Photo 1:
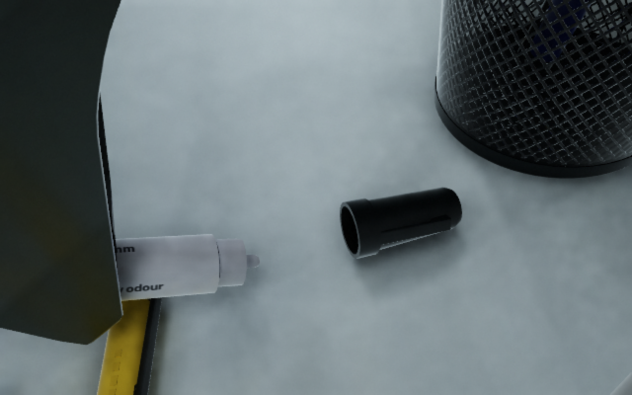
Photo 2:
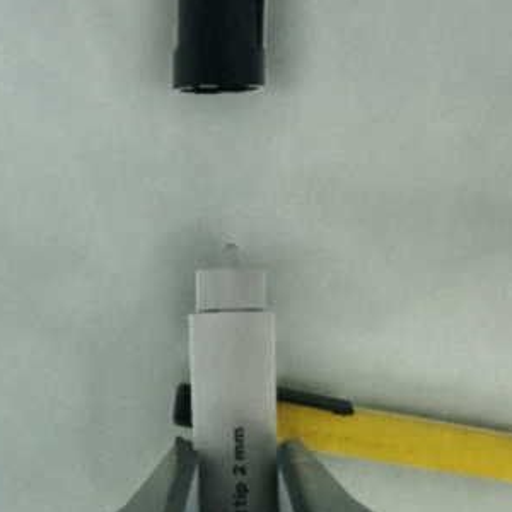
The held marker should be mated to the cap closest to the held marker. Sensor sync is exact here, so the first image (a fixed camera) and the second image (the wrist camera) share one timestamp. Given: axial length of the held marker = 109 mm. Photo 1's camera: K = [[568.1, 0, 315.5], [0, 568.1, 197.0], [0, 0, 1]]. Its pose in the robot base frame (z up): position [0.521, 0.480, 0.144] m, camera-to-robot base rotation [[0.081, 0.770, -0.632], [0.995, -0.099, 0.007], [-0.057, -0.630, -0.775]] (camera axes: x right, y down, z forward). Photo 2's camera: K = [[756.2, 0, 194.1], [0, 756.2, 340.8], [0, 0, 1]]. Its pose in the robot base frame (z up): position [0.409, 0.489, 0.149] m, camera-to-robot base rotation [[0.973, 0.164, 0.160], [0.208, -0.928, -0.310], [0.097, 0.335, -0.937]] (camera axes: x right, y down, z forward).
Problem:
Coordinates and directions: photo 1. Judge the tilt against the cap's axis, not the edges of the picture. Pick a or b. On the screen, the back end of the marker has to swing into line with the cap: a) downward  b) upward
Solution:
a
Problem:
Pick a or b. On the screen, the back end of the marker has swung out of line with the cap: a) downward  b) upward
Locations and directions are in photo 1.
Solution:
b
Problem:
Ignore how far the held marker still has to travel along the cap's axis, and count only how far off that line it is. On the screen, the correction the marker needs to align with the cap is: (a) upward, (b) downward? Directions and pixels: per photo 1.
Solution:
(a) upward
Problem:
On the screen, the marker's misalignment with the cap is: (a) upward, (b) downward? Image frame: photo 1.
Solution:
(b) downward
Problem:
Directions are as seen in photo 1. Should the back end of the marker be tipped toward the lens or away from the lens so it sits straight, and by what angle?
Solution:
Away from the lens, 11°
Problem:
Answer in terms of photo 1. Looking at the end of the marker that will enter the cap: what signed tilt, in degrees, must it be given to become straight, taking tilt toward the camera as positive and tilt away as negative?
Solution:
11°
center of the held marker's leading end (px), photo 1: (259, 260)
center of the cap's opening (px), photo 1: (349, 230)
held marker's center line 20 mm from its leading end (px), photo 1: (186, 265)
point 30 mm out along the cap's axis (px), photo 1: (246, 254)
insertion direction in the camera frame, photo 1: [0.95, -0.20, 0.23]
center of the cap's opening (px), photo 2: (219, 89)
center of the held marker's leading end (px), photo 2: (230, 243)
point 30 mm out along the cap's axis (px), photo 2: (222, 261)
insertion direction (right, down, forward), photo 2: [-0.03, -0.97, -0.24]
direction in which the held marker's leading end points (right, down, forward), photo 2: [-0.03, -1.00, 0.01]
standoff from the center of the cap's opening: 26.9 mm
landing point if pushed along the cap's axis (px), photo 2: (227, 90)
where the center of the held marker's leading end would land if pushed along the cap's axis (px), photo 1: (351, 239)
